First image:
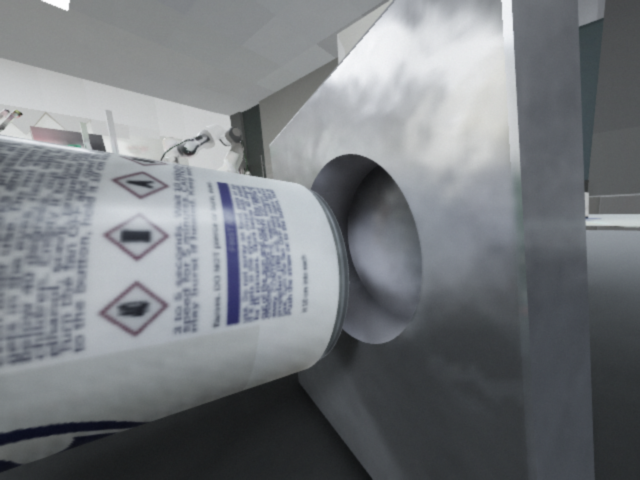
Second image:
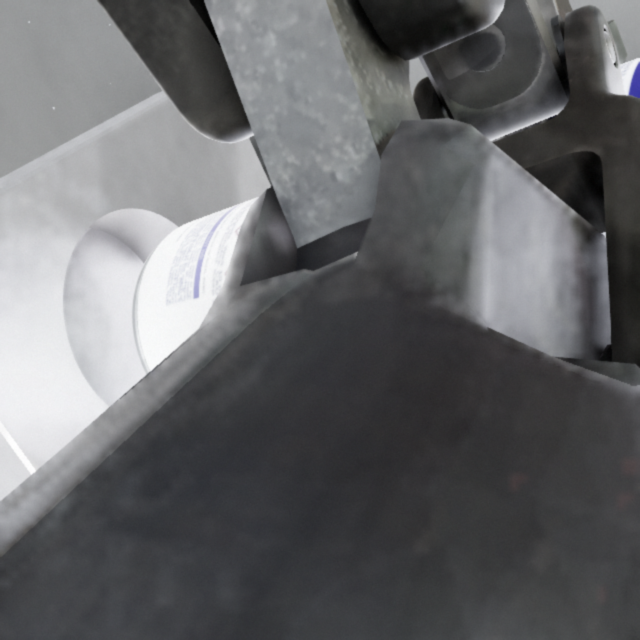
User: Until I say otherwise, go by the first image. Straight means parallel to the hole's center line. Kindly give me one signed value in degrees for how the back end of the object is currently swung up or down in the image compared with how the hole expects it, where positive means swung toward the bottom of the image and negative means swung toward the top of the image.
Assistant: -7.2°

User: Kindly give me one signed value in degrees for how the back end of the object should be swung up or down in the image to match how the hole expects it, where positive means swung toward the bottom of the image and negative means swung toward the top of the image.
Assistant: +7.2°

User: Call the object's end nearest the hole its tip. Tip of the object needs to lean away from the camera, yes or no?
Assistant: No

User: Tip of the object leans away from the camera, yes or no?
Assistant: Yes

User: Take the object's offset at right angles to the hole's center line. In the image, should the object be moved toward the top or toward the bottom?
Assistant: Top

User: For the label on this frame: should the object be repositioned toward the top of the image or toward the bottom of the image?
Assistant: Top

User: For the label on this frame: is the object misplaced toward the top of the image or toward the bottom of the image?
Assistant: Bottom

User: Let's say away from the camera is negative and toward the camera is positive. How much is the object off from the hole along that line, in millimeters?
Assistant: -10.6 mm

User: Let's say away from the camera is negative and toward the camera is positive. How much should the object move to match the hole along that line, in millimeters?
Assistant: +10.6 mm
